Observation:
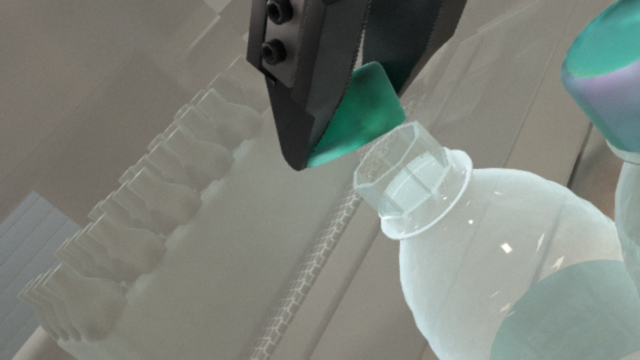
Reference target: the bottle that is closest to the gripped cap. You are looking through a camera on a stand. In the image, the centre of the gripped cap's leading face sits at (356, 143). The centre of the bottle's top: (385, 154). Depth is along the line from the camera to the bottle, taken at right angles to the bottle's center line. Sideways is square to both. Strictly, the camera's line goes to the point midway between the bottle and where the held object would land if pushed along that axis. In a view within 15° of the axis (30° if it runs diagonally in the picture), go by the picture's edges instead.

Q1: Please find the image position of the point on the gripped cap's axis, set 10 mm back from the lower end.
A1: (339, 110)
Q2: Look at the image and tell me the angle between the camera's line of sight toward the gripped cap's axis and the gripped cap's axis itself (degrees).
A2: 84.9
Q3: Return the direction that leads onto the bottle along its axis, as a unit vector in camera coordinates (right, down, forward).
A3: [0.70, 0.65, 0.29]
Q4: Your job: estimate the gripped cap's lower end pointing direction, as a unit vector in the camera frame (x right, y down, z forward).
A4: [0.45, 0.89, 0.12]
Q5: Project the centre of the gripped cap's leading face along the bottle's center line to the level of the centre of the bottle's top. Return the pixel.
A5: (375, 162)
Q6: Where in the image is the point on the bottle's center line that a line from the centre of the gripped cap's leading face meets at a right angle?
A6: (365, 135)
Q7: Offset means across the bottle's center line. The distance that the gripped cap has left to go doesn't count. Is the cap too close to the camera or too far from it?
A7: Too far
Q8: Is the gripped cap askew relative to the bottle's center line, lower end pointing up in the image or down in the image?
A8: Down
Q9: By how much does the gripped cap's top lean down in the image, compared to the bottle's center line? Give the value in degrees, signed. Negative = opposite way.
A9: -19.0
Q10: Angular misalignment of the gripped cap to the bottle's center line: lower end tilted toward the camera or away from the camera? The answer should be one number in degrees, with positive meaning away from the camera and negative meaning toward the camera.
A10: -11.8
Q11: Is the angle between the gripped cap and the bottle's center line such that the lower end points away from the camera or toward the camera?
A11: Toward
